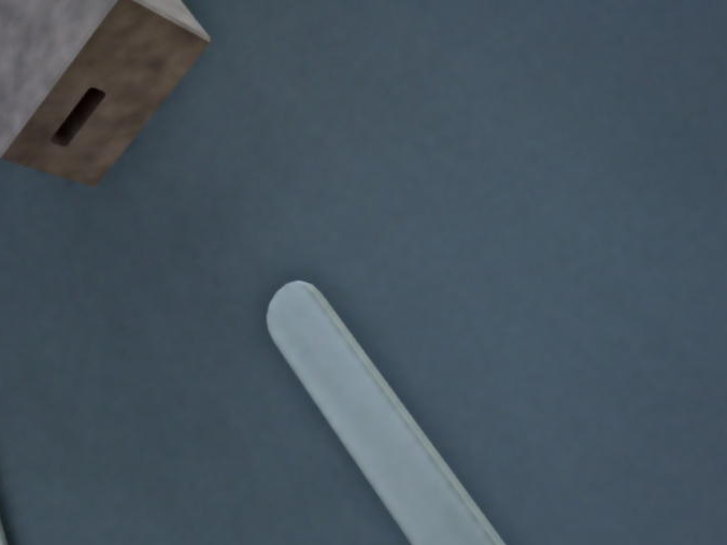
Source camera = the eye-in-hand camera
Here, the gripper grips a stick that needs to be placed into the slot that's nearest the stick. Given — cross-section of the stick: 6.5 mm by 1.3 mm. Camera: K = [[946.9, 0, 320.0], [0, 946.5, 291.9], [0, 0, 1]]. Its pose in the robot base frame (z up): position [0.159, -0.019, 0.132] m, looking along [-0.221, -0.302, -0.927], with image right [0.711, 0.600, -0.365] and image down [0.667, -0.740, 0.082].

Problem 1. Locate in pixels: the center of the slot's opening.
(78, 117)

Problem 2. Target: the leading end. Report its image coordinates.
(279, 292)

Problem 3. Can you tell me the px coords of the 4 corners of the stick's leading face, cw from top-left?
(292, 270), (301, 271), (267, 313), (257, 313)

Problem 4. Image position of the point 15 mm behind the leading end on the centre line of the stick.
(370, 421)

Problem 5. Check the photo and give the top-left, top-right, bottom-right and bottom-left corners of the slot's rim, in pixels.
(90, 86), (107, 93), (65, 147), (48, 141)

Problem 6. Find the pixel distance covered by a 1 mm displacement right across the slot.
9.9

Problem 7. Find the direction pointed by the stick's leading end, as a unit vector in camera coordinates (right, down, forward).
[-0.53, -0.72, 0.45]

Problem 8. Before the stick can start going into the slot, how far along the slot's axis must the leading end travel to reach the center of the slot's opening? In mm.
28.2 mm

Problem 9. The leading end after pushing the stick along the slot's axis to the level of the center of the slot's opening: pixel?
(145, 100)

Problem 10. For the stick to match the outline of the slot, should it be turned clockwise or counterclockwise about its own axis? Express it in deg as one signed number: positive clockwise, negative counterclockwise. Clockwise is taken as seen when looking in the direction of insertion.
8

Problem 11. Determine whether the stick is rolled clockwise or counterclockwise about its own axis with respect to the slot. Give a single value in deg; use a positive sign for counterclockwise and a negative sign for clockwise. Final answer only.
8

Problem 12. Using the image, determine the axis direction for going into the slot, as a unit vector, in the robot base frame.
[-0.95, 0.08, -0.30]

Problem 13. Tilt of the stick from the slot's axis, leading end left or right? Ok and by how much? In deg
0°

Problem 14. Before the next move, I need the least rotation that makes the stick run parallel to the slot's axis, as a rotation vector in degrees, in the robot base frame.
[0, -1, 0]

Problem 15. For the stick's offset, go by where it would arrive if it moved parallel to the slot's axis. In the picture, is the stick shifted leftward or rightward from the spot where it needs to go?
It's shifted rightward.

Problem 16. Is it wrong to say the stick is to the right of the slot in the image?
No

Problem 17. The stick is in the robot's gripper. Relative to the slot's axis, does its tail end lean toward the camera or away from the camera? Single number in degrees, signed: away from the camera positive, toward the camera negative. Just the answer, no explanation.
1

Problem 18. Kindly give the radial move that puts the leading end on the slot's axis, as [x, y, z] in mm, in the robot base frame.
[-2.1, -4.6, 5.5]

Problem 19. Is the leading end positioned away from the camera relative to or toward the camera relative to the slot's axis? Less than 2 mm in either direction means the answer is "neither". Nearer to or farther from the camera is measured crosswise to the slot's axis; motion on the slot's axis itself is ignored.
away

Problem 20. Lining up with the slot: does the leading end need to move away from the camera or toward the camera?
toward
